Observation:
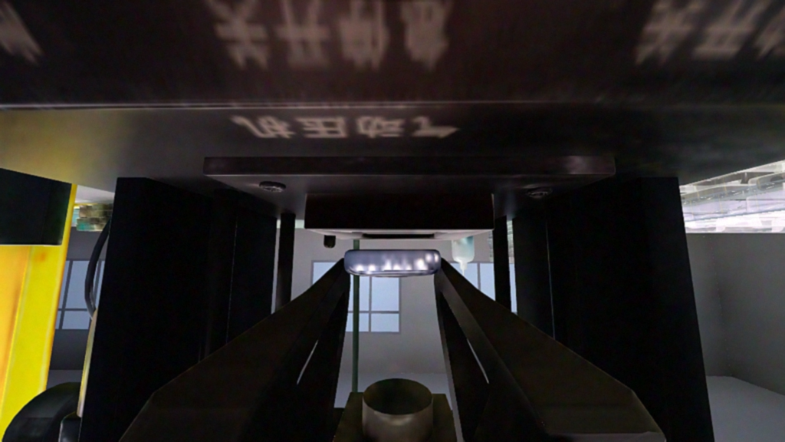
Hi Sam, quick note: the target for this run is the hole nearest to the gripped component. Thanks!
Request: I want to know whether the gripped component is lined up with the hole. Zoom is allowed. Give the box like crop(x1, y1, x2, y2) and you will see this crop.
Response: crop(210, 90, 520, 400)
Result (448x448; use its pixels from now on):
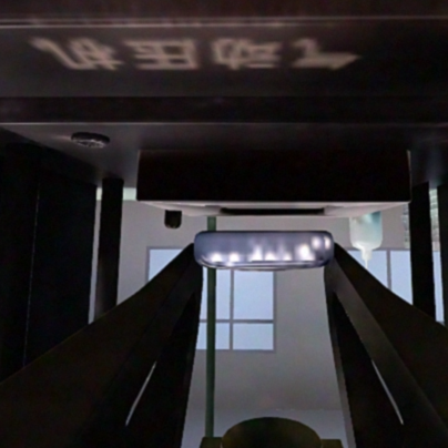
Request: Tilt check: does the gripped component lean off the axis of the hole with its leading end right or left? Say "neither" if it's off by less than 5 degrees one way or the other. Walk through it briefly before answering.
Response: Leading end at (262, 231)
10 mm back along its center line: (262, 264)
If it were straight, that would be at (262, 264)
The difference has a component of 0.3 px right
At about 3.21 px/mm, that's 0.3 / 3.21 = 0.1 mm
Its back end leans asin(0.1 / 10) = 1° that way, so its leading end points left
So: neither
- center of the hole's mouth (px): (272, 211)
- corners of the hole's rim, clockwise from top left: (197, 204), (348, 205), (325, 215), (219, 215)
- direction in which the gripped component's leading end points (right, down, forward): [0.00, -0.99, 0.13]
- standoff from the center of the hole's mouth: 8.4 mm
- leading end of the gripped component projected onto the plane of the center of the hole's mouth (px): (262, 205)
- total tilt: 1 degree
